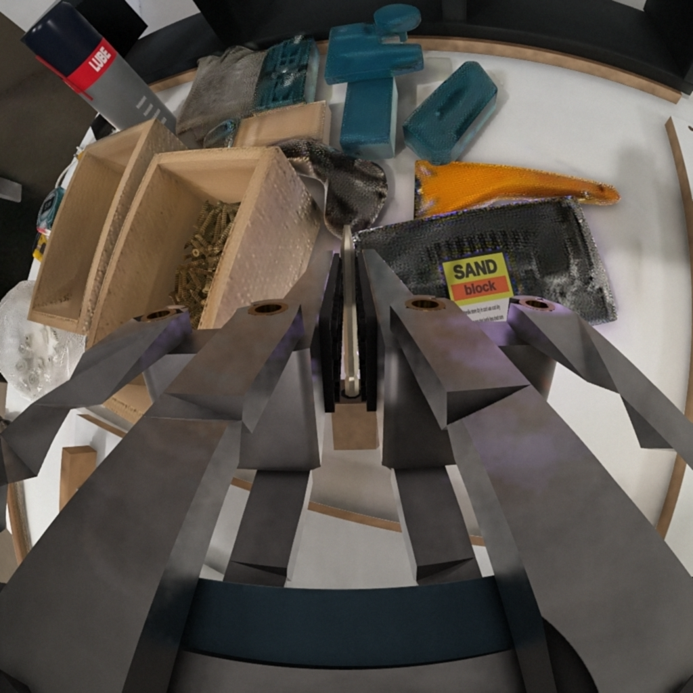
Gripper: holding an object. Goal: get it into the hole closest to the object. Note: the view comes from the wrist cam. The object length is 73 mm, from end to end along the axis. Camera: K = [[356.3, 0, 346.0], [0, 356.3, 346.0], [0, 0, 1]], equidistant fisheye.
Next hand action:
Tilt the object's rear end 5 degrees farther from the camera, pivoting on its leading end. Shift the object 2.6 mm farther from the camera. Then guide it straight in.

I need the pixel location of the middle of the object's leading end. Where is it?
(352,392)

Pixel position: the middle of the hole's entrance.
(351,393)

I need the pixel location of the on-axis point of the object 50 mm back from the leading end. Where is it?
(348,285)

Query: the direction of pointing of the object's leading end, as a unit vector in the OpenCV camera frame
[0.03, 0.86, 0.52]

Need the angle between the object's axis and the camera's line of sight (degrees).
52 degrees

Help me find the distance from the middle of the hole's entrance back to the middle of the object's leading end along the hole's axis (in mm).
2.1 mm

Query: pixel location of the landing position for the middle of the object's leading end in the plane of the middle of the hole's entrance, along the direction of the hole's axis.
(352,396)

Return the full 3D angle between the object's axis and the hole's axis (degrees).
5 degrees
